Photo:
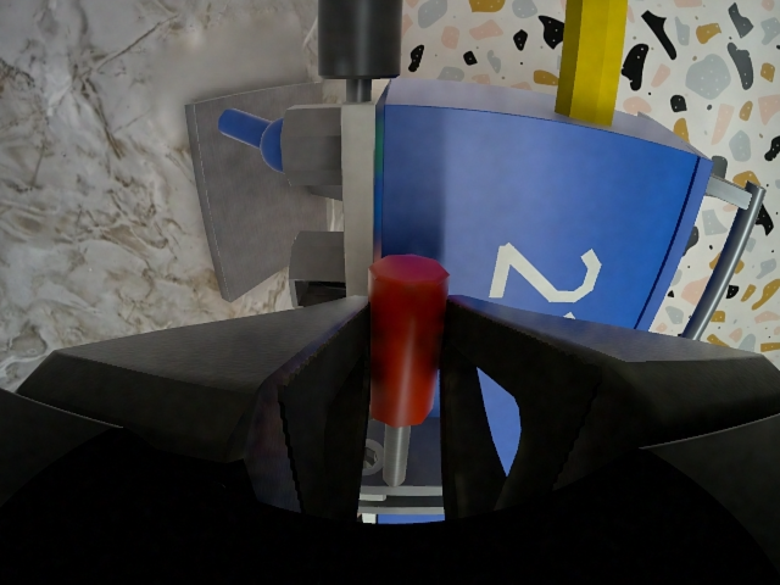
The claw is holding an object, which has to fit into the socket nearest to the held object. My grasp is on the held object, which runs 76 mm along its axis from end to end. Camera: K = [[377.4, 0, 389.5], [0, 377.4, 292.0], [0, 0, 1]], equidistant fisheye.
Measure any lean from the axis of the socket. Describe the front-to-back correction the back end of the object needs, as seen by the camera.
Leaning toward the camera
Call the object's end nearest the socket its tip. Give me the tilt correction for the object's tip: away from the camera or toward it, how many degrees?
Away from the camera, 9°
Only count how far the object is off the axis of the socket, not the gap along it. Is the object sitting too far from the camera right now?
No
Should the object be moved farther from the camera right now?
Yes
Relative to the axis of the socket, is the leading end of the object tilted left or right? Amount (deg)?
left, 1 degree
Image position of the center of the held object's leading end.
[393, 485]
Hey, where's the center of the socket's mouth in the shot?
[364, 456]
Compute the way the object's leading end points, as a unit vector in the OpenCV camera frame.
[-0.04, 0.90, 0.44]
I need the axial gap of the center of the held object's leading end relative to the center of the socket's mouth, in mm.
7 mm
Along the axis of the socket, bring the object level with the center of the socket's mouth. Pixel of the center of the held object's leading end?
[392, 493]
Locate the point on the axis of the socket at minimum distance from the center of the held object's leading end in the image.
[363, 447]
